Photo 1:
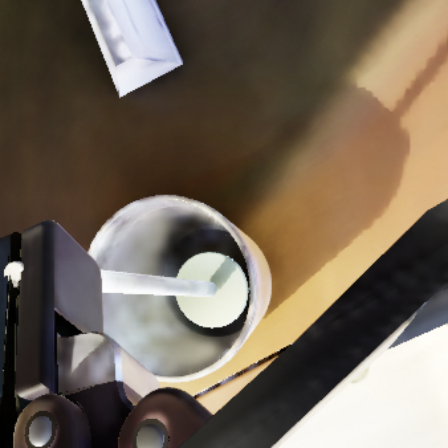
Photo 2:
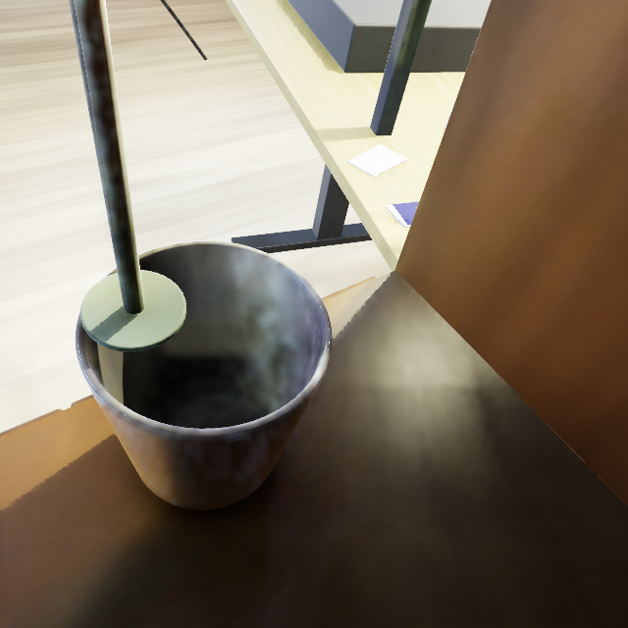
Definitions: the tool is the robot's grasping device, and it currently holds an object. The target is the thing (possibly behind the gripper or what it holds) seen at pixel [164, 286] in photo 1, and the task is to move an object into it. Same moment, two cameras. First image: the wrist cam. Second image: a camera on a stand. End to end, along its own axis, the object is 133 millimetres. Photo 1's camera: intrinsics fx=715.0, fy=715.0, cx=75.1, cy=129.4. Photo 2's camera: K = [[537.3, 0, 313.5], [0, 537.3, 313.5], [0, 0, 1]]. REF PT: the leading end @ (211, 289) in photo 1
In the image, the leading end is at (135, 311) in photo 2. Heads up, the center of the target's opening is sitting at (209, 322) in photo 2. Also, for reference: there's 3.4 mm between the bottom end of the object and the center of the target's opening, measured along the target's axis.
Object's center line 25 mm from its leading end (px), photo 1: (189, 287)
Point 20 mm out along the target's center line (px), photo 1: (144, 288)
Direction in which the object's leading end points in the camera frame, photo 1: [0.45, 0.21, 0.87]
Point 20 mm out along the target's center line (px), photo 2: (210, 269)
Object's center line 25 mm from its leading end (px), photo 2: (124, 242)
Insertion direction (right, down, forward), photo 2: [-0.16, 0.66, 0.74]
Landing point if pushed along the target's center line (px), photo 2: (136, 319)
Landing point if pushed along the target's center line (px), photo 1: (214, 289)

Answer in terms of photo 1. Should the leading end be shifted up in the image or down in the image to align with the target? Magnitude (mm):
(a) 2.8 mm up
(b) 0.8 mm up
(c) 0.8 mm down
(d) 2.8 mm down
a

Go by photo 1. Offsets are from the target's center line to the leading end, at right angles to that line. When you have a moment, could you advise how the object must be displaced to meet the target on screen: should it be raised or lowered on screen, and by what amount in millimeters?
Raised, 2.8 mm

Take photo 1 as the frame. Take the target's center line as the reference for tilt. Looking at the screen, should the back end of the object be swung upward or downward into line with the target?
downward

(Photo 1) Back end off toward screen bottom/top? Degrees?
Toward screen top, 3°

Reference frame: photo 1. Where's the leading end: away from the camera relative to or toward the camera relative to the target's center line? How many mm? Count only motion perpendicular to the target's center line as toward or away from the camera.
Toward, 18.8 mm

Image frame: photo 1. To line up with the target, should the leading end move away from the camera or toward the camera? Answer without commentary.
Away
